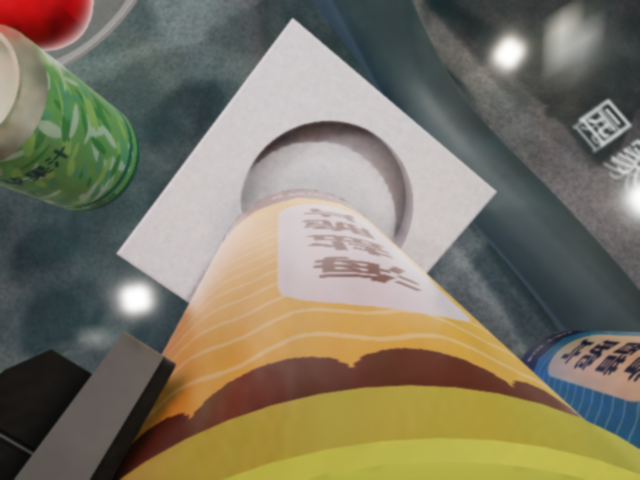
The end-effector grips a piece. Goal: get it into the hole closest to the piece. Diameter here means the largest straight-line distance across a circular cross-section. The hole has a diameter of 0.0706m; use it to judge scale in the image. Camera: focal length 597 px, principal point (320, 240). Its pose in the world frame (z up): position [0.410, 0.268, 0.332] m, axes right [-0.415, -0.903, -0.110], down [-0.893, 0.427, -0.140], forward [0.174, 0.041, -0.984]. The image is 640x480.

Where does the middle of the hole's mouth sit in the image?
(327, 209)
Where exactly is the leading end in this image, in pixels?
(301, 273)
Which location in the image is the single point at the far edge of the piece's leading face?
(323, 351)
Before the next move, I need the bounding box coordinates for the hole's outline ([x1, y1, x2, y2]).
[239, 121, 412, 291]
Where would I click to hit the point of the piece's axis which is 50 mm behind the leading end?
(307, 309)
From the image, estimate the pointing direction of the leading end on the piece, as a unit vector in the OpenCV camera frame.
[-0.07, -0.17, 0.98]
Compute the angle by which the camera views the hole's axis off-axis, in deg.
13.7°
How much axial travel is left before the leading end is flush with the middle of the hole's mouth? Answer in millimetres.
Can't tell exactly from nearly end-on: probably 1 to 26 mm. A look from the side would help.
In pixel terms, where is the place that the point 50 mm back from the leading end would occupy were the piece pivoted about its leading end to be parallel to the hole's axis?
(309, 323)
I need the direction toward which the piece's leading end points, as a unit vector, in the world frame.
[0.35, 0.03, -0.94]
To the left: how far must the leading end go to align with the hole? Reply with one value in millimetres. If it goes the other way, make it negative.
-17
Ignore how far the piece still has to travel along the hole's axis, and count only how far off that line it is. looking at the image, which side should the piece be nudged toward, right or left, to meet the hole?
right
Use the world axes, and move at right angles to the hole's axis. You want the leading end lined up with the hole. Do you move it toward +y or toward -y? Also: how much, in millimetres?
-y, 20 mm
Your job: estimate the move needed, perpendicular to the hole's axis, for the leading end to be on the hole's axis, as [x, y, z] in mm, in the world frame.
[15.5, -20.2, 7.6]
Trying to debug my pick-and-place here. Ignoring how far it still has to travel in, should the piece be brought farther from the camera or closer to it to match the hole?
Closer
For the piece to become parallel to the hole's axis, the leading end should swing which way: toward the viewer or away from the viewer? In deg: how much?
toward, 5.7°
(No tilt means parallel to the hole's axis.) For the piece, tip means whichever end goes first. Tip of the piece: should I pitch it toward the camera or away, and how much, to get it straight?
Toward, 5.7°
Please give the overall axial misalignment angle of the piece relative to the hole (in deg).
5.8°
